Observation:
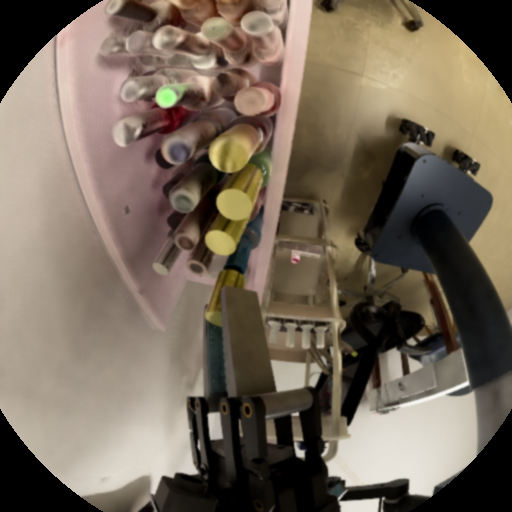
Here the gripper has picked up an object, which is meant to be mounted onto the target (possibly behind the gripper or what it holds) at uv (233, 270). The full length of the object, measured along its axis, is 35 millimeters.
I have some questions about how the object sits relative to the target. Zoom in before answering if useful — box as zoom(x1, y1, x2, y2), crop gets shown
zoom(180, 250, 280, 350)
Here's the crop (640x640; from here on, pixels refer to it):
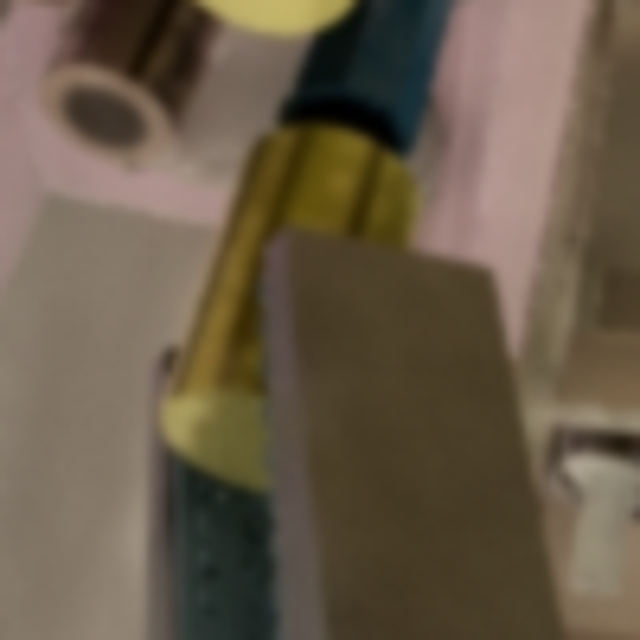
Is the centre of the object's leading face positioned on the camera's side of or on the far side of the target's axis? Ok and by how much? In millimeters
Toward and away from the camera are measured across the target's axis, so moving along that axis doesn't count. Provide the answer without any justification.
5 mm to the far side
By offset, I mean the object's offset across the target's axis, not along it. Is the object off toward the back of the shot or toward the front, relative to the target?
Toward the back
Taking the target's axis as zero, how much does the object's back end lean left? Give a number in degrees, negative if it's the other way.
-1
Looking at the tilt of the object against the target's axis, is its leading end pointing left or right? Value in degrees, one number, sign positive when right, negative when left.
-1
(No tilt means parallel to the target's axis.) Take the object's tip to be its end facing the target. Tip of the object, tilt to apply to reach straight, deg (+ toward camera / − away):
3°
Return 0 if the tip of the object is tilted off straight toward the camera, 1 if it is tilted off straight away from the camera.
1
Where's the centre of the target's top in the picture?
(345, 134)
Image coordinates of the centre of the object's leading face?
(331, 186)
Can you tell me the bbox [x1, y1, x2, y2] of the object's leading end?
[243, 122, 421, 244]
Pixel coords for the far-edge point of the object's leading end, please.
(315, 238)
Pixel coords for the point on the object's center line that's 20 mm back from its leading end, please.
(291, 326)
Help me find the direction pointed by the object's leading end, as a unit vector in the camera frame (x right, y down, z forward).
[0.13, -0.66, 0.73]
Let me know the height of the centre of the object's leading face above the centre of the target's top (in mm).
4
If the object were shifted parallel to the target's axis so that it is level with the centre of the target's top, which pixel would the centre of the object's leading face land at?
(338, 161)
